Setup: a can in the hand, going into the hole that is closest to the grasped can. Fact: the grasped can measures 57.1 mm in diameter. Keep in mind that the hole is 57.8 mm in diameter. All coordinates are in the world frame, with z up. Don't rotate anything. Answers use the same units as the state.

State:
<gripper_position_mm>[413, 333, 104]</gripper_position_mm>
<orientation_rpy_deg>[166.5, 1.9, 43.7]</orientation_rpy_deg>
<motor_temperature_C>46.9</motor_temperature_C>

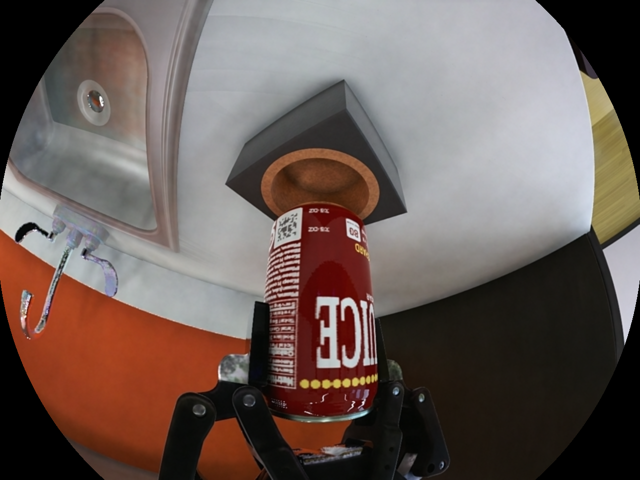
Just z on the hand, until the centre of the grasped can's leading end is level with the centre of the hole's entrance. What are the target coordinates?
[413, 333, 96]
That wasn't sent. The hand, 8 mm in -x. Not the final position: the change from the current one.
[-8, 0, 0]
